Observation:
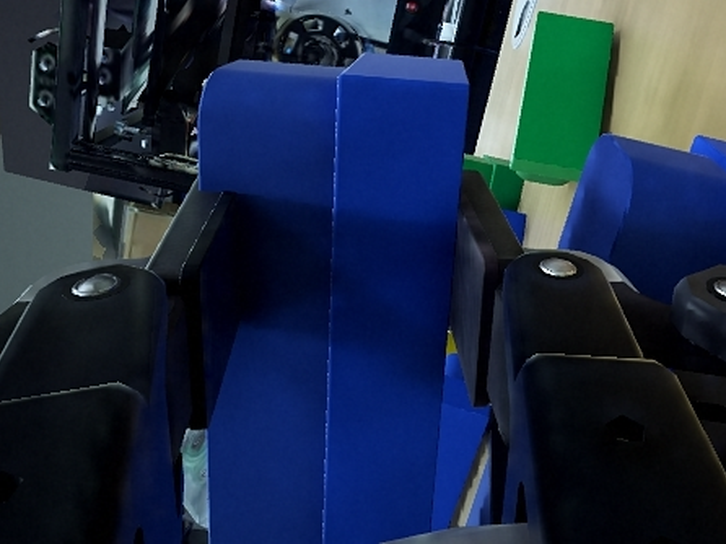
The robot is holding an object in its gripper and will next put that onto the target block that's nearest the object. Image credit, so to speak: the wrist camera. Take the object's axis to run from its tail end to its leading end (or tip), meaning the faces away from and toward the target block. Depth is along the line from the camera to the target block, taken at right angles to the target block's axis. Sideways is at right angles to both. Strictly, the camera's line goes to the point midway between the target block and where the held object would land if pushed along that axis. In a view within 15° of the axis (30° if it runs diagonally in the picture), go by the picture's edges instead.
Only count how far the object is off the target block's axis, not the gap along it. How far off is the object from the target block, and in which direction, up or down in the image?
1.5 mm up

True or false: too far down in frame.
False

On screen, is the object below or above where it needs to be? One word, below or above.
above

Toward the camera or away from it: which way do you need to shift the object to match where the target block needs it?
Away

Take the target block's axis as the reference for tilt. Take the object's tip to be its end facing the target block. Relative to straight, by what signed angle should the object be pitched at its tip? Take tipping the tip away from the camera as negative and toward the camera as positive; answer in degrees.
-6°

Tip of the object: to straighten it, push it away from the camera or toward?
Away

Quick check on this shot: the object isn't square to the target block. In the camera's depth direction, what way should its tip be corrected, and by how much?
Away from the camera, 6°

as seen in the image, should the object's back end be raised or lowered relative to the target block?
it should be raised.
